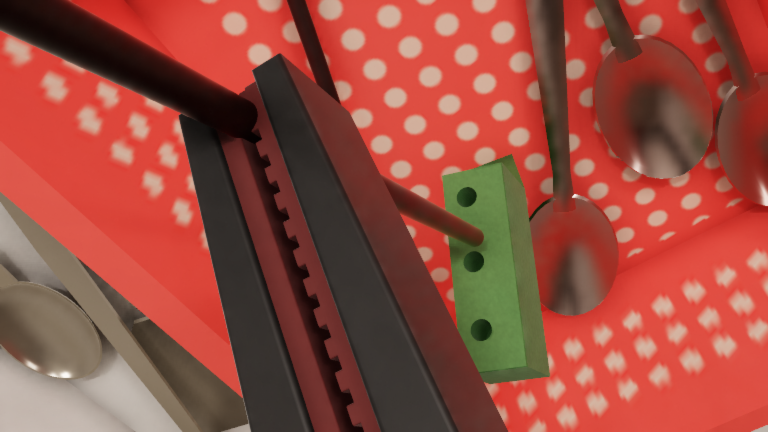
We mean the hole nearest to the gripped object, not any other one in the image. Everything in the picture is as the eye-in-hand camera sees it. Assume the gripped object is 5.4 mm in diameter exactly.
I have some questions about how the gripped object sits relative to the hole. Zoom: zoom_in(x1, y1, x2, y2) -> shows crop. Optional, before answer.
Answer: zoom_in(420, 200, 520, 300)
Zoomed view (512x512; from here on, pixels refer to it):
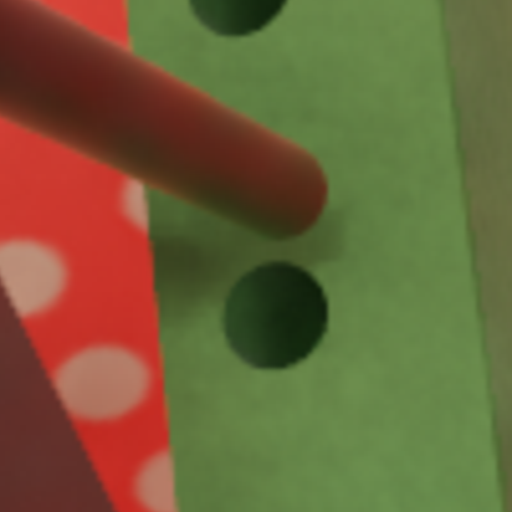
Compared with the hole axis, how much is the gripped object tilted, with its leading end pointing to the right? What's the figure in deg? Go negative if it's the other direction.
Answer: -3.4
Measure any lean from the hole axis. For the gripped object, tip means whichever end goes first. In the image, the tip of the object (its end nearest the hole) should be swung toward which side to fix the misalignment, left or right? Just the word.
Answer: right
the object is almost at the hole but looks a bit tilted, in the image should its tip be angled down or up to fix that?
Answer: its tip should be angled down.
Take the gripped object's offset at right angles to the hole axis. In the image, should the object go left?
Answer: Yes
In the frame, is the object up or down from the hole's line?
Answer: It's up from the line in the frame.
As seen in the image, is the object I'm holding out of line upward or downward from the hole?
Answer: upward
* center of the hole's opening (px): (275, 316)
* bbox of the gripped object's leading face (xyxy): [232, 142, 328, 241]
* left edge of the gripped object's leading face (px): (231, 196)
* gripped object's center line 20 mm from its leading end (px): (181, 141)
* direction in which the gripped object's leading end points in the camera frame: [0.35, 0.15, 0.93]
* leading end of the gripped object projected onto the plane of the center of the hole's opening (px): (354, 251)
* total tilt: 8.3°
